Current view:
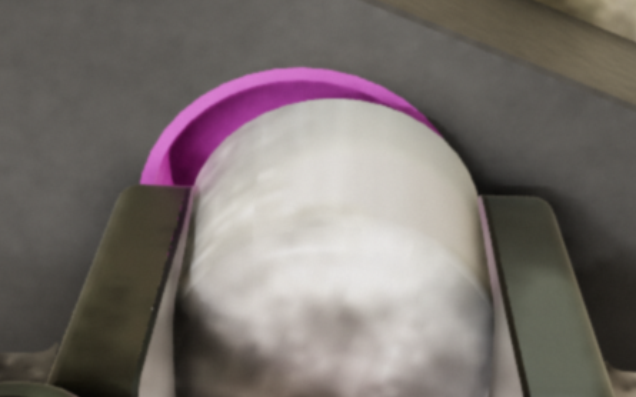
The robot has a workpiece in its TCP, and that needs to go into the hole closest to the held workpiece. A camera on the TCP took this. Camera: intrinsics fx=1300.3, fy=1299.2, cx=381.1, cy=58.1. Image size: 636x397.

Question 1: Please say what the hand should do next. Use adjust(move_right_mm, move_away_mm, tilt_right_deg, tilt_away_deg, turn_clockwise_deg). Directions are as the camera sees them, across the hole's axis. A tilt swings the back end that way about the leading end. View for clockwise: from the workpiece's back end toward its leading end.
adjust(-3.2, 1.9, -2, -3, 0)
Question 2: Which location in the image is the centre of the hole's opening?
(303, 220)
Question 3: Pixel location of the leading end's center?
(334, 228)
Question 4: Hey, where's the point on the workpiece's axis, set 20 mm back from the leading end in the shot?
(333, 361)
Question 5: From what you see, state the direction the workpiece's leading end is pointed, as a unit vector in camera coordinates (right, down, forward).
[-0.03, -0.44, 0.90]
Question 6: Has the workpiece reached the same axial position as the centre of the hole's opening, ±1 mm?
No
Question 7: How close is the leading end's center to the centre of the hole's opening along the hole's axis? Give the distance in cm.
0.47 cm
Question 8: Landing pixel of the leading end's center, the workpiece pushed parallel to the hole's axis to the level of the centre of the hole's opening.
(335, 205)
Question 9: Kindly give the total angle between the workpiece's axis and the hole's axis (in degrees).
4°
